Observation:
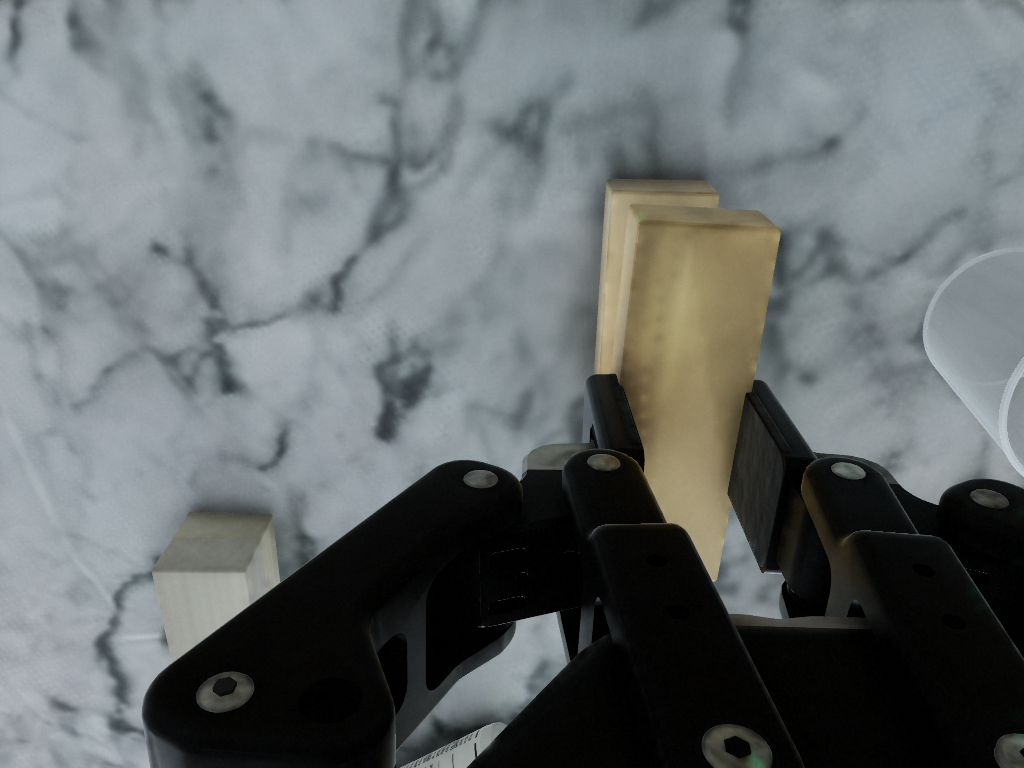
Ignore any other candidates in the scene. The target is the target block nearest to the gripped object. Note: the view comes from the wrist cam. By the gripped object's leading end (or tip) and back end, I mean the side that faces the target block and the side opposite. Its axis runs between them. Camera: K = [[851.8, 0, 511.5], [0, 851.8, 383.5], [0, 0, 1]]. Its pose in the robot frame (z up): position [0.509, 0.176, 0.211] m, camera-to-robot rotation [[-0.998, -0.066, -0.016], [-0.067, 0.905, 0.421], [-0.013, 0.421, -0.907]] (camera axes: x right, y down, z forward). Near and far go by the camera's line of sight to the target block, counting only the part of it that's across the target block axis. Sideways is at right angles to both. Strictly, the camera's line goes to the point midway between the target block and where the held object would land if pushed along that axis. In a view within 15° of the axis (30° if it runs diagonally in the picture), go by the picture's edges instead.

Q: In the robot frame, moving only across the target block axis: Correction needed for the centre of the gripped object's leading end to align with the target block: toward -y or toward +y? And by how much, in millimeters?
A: 5.3 mm +y
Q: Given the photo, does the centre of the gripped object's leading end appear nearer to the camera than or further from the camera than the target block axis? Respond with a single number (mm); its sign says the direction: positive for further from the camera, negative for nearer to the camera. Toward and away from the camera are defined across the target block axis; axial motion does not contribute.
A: -5.8
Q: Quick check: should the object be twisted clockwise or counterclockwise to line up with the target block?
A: counterclockwise
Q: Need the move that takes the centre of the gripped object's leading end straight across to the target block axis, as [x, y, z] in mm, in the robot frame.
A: [-2.3, 5.3, 0.0]
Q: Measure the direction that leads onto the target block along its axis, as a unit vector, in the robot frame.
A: [0.00, 0.00, -1.00]
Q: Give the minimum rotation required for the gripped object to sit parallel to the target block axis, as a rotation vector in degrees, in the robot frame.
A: [-1, 0, 0]
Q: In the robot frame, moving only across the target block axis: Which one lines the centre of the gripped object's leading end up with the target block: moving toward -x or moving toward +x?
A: -x
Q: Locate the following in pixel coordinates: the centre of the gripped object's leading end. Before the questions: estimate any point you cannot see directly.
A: [669, 387]
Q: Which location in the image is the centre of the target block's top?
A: [652, 343]
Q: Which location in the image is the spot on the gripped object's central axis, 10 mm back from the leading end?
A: [677, 408]
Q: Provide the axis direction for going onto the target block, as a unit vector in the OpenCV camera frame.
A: [0.01, -0.42, 0.91]
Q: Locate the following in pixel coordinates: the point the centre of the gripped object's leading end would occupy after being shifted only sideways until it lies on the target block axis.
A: [676, 410]
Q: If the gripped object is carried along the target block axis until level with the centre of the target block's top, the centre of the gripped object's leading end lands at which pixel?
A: [645, 322]
